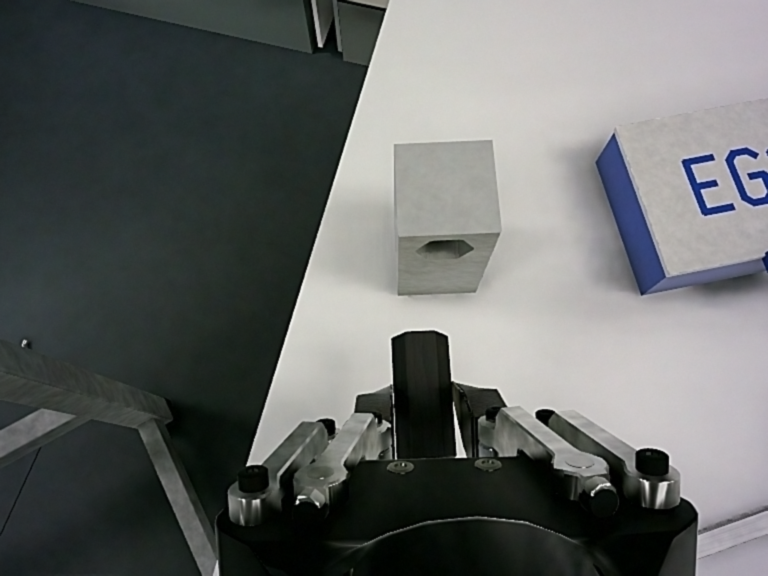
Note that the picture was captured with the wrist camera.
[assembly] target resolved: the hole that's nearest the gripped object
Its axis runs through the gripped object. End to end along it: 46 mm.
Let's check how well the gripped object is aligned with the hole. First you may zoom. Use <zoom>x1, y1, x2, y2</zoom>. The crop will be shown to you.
<zoom>210, 150, 590, 530</zoom>
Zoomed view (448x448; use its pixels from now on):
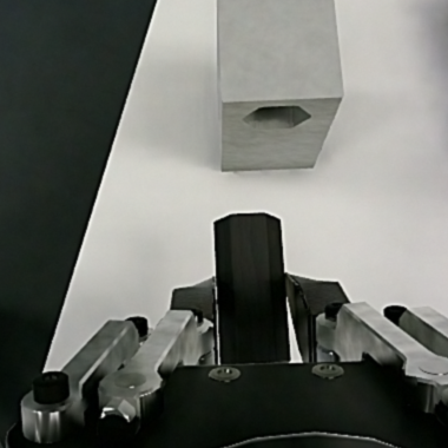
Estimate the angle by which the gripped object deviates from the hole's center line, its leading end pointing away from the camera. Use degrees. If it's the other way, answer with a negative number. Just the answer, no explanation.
-0.7
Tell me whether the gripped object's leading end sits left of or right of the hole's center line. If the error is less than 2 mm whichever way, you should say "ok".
left
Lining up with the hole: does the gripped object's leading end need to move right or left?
right
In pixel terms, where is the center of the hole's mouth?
x=276, y=118
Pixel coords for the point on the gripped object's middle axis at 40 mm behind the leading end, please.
x=254, y=344
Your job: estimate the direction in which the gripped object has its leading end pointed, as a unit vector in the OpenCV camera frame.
[-0.04, -0.96, 0.29]
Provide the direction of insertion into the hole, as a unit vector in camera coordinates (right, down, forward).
[-0.04, -0.95, 0.30]
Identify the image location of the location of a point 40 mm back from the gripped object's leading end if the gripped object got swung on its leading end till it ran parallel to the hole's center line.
x=254, y=344
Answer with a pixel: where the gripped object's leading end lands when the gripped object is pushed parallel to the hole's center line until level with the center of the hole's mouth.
x=241, y=120
